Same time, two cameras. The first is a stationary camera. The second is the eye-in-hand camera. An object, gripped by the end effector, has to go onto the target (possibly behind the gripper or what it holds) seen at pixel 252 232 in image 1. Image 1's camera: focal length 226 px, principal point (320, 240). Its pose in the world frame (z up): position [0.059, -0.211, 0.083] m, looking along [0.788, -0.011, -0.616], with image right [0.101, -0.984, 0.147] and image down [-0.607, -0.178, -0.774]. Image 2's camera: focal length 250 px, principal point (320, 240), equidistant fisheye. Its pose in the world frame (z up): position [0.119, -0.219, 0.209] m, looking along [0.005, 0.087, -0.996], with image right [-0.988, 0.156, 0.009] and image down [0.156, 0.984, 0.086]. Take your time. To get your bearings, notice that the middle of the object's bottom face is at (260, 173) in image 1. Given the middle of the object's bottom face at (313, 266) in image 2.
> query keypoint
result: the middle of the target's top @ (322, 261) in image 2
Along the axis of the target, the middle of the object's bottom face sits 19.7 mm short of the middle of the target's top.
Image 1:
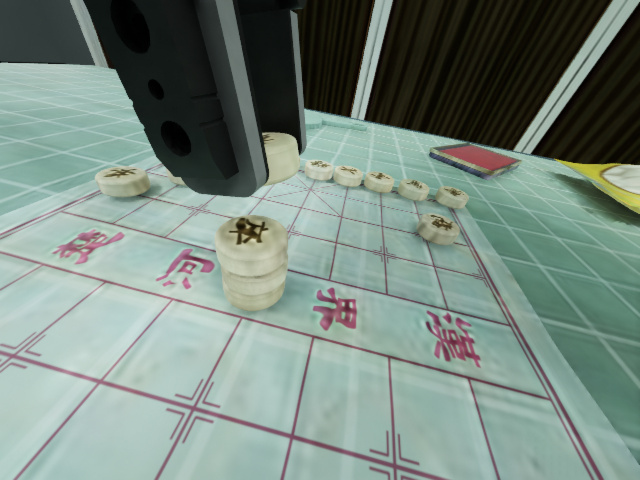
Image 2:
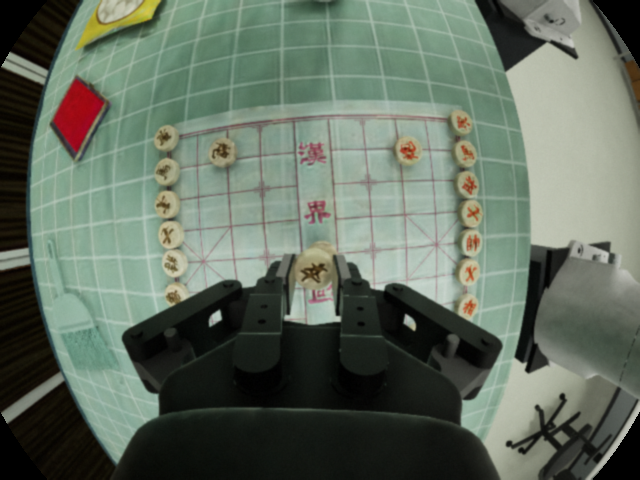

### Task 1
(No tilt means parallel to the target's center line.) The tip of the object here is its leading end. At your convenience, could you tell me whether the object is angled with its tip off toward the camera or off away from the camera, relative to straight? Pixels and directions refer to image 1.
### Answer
Toward

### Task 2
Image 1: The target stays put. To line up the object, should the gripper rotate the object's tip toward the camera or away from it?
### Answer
Rotate the tip 5° away from the camera.

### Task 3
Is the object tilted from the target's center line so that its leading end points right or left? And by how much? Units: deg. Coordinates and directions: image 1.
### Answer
right, 10°

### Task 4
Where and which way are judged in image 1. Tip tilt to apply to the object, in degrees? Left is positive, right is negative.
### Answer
+10°

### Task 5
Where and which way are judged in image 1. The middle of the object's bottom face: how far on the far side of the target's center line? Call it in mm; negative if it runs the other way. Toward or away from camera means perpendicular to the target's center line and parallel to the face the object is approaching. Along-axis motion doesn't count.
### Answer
4.9

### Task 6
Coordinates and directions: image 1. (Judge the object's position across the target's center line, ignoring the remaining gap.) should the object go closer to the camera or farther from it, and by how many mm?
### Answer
closer to the camera, 4.9 mm

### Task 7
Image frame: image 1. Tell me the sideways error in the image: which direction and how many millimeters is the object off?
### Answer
Right, 3.1 mm

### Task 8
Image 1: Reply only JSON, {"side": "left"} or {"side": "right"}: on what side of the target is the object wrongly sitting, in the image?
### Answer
{"side": "right"}
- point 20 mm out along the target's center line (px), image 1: (250, 179)
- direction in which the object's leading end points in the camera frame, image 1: [0.05, 0.81, 0.58]
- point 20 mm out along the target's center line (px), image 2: (323, 266)
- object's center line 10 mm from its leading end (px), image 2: (313, 272)
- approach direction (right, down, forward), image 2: [-0.01, -0.09, 1.00]
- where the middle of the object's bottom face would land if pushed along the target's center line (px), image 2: (314, 260)
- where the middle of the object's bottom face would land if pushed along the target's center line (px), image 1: (261, 224)

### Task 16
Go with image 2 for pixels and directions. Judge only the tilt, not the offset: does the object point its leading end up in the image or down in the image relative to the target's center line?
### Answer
up

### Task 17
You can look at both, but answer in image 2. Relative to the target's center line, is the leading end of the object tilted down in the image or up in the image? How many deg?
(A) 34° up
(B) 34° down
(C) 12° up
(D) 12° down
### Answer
C
